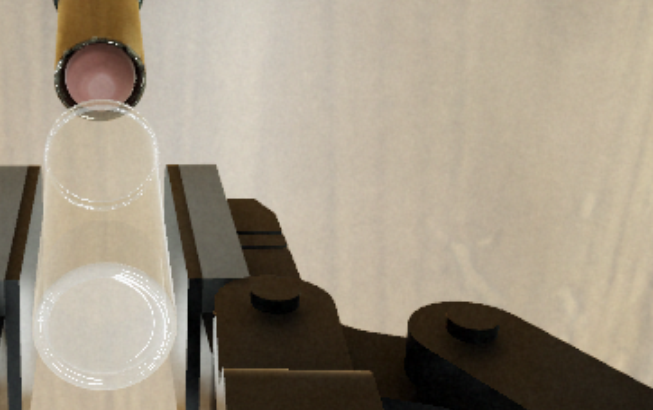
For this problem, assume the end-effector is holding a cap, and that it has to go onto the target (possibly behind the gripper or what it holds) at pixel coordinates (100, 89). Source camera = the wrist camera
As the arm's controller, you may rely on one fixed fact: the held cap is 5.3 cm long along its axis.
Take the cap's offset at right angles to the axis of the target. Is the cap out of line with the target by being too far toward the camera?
No

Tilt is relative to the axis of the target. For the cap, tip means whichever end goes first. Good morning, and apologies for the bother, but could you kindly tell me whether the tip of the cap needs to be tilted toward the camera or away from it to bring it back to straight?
Toward

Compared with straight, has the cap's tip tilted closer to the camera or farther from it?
Farther from the camera.

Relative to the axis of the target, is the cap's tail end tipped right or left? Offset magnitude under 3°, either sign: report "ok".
ok

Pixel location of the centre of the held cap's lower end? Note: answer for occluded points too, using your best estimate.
(101, 151)

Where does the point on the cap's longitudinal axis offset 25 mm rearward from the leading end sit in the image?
(102, 222)

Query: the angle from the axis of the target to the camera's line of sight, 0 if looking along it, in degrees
26.0

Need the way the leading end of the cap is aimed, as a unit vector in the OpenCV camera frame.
[-0.06, -0.31, 0.95]

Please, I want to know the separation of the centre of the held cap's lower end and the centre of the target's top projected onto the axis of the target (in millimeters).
3.0

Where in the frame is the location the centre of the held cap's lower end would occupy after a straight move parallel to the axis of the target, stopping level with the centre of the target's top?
(101, 142)

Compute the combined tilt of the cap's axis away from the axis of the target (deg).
5.5
